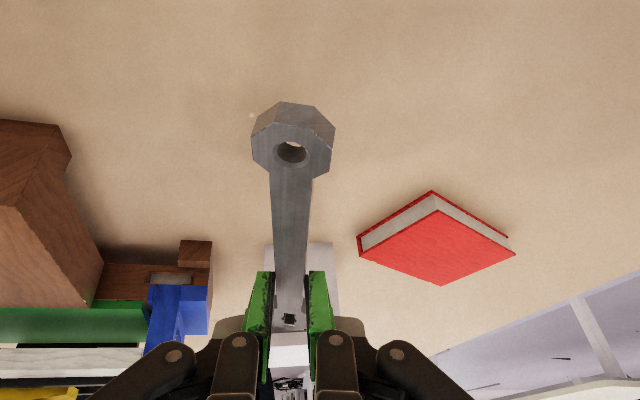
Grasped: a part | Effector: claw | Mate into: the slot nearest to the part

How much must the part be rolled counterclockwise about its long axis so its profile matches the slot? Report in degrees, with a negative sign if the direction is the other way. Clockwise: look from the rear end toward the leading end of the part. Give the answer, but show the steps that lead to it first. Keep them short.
Across its leading end, its midline runs from (277, 319) to (303, 323)
Matched to the slot, that would run from (276, 321) to (303, 320)
So it's rolled about 12° clockwise
=> +12
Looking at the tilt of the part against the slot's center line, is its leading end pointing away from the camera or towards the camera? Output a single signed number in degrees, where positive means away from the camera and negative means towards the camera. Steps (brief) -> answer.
Leading end at (290, 321)
50 mm back along its center line: (290, 287)
If it were straight, that would be at (289, 285)
The difference has a component of 1.8 px towards the camera
At about 2.03 px/mm, that's 1.8 / 2.03 = 0.9 mm
Its rear end leans asin(0.9 / 50) = 1° that way, so its leading end points away from the camera
=> +1
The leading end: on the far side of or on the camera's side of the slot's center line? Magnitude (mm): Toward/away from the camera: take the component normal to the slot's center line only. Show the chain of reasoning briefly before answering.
Leading end at (290, 321), slot at (288, 324)
Gap along the axis ≈ 34.3 mm
Pushed straight in, it lands at (290, 338)
Its miss has a component of 14.7 px towards the camera
Scale that way ≈ 1.55 px/mm
Offset = 14.7 / 1.55 = 9.5 mm
=> camera's side, 9.5 mm
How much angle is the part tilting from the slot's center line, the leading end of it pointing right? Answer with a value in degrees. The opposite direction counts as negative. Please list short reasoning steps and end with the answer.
Leading end at (290, 321)
50 mm back along its center line: (290, 287)
If it were straight, that would be at (289, 285)
The difference has a component of 1.3 px right
At about 2.17 px/mm, that's 1.3 / 2.17 = 0.6 mm
Its rear end leans asin(0.6 / 50) = 1° that way, so its leading end points left
=> -1
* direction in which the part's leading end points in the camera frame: [-0.07, 0.59, 0.81]
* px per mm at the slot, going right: 1.5
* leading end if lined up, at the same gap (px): (287, 305)
